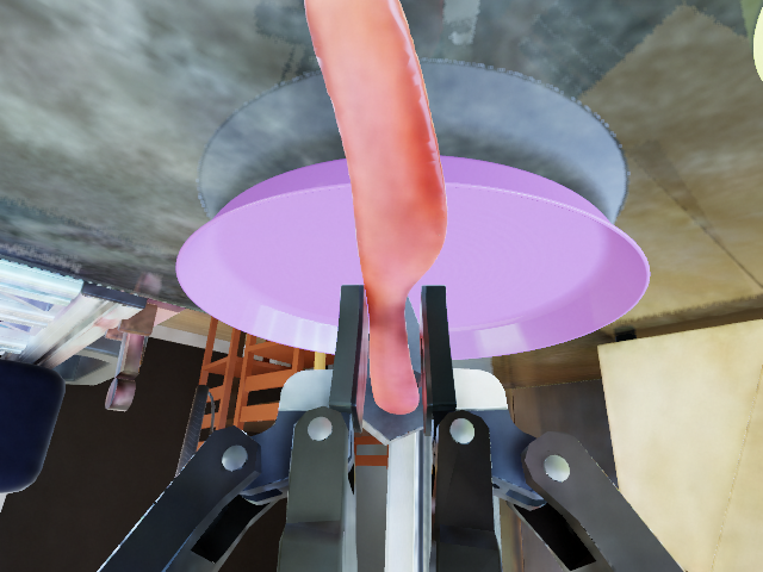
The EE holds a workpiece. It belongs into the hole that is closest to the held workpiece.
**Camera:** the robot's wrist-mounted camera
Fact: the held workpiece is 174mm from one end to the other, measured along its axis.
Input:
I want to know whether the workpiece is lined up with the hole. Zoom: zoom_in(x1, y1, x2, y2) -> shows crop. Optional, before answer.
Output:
zoom_in(310, 340, 490, 520)
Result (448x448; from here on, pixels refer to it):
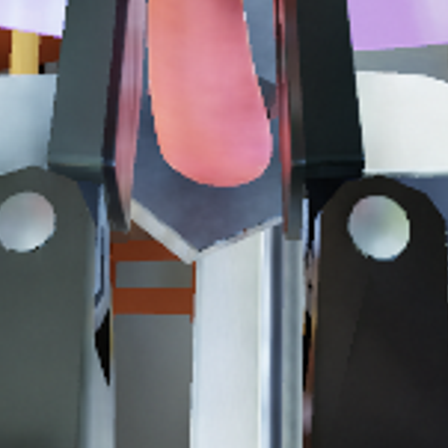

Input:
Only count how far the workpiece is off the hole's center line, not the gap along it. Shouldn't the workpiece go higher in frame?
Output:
Yes

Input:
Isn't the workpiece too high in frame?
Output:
No

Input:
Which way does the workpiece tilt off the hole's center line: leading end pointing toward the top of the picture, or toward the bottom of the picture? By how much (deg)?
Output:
14 degrees down

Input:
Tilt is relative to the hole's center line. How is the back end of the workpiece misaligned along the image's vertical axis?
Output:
Tilted up

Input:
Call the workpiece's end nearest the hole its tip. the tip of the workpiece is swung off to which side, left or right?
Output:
right
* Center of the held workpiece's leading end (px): (216, 180)
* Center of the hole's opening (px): (215, 93)
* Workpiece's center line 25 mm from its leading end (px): (214, 121)
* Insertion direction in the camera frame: [-0.04, 0.39, 0.92]
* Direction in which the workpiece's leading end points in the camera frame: [0.04, 0.60, 0.80]
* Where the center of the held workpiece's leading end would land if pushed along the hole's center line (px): (216, 181)
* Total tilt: 15 degrees
